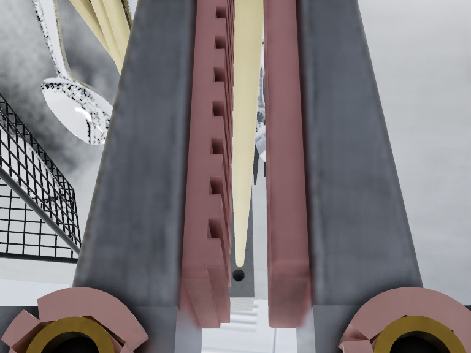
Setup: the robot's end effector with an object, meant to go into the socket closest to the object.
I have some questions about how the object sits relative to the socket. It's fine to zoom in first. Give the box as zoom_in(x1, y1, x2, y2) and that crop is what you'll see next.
zoom_in(180, 220, 280, 320)
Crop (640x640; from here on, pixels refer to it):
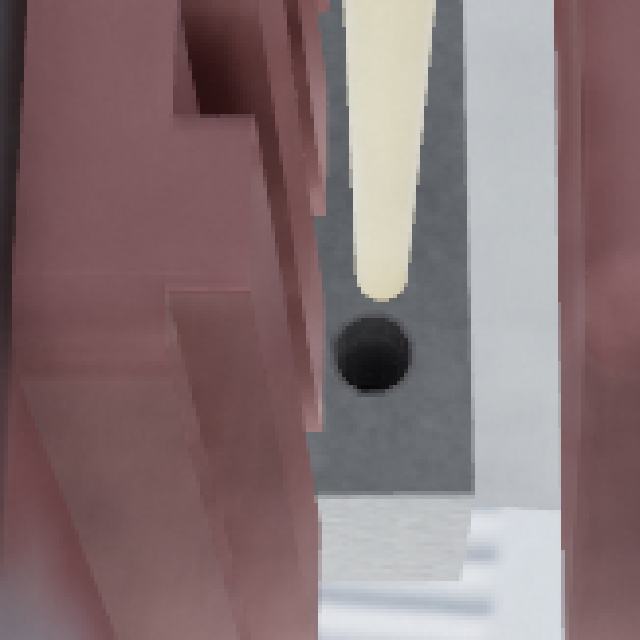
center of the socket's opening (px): (373, 353)
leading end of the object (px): (381, 278)
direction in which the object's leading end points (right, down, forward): [0.00, 0.37, 0.93]
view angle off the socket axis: 15°
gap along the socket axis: 13.1 mm
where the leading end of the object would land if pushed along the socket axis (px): (379, 325)
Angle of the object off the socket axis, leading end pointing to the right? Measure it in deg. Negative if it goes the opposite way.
0
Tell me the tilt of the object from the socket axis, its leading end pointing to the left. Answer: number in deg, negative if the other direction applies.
0
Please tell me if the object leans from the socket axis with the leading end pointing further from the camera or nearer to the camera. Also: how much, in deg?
4° further
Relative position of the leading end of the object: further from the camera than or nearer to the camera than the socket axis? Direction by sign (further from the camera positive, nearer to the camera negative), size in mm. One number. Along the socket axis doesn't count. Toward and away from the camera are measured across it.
2.4
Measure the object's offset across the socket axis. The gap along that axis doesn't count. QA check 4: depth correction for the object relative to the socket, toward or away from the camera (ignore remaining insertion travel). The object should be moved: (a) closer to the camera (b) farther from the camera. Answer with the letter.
a
